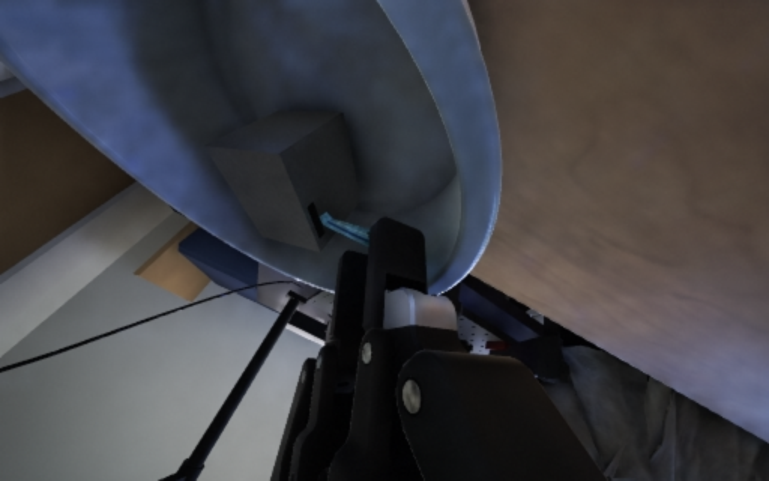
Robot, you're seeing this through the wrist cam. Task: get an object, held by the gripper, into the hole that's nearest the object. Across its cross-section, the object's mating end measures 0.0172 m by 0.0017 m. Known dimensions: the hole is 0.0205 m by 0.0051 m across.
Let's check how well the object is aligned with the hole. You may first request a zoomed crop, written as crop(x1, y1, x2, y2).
crop(250, 160, 410, 320)
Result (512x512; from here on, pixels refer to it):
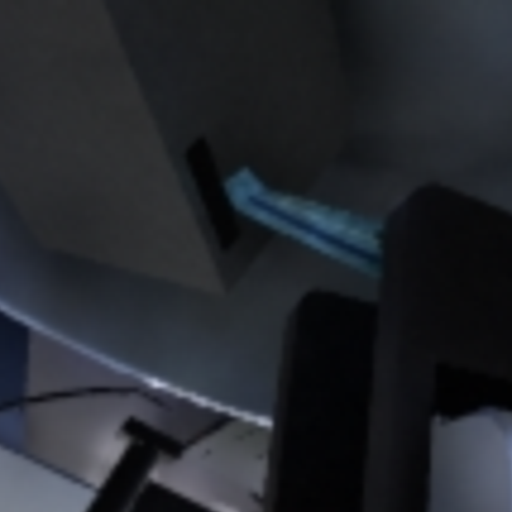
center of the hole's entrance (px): [214, 197]
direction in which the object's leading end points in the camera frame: [-0.88, -0.37, 0.30]
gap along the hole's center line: 2.8 mm
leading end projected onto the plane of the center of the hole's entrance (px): [211, 183]
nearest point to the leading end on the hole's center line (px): [229, 200]
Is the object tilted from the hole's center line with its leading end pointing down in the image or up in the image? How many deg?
up, 9.7°
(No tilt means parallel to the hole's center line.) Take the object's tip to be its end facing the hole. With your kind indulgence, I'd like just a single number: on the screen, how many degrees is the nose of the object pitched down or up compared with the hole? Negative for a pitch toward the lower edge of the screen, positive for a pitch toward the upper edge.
+9.7°
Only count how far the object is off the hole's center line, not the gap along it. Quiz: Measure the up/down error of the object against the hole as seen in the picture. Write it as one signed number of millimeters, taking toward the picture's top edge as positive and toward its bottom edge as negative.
+2.0 mm
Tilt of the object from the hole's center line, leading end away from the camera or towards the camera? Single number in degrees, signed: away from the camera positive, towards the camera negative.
-0.6
